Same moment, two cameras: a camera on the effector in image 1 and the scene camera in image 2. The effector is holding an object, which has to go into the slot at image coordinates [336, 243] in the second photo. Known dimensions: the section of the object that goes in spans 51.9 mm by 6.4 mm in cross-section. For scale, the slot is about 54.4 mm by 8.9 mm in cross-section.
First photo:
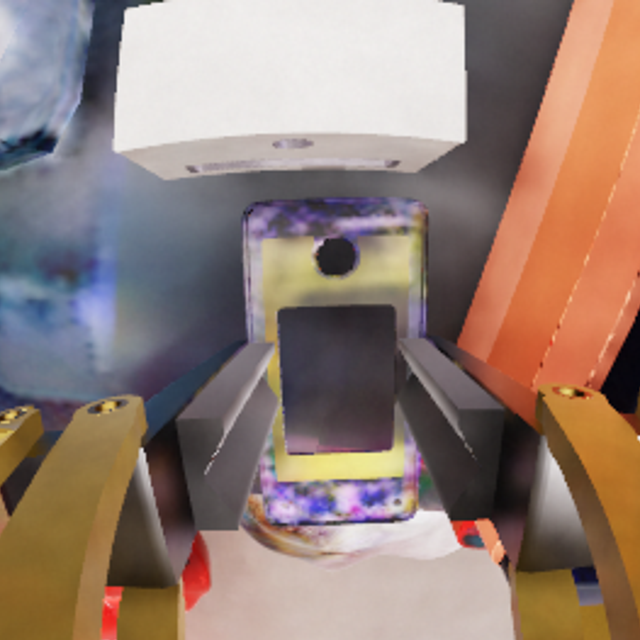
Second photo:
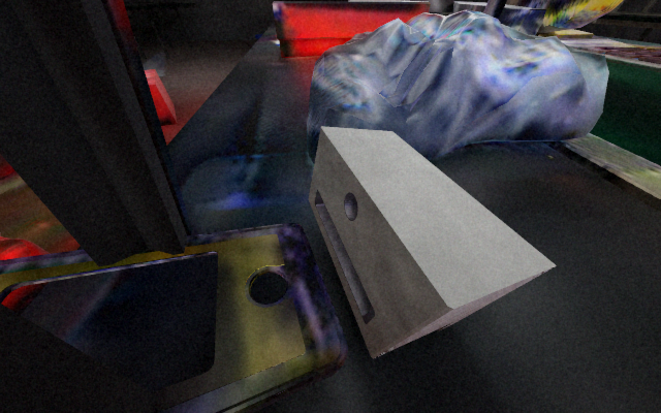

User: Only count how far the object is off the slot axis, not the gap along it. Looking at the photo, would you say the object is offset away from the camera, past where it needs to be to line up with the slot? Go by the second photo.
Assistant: No
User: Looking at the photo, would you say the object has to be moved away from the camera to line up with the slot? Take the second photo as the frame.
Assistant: Yes
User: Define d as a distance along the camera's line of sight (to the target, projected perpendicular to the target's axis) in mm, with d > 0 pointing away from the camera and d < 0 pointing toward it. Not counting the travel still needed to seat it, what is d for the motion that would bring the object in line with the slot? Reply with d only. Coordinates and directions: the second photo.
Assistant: 5.0
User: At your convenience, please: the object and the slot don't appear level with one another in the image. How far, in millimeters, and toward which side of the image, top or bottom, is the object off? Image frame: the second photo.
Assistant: Toward the bottom, 10.7 mm
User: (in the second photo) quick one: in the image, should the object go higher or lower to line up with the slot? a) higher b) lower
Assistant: a
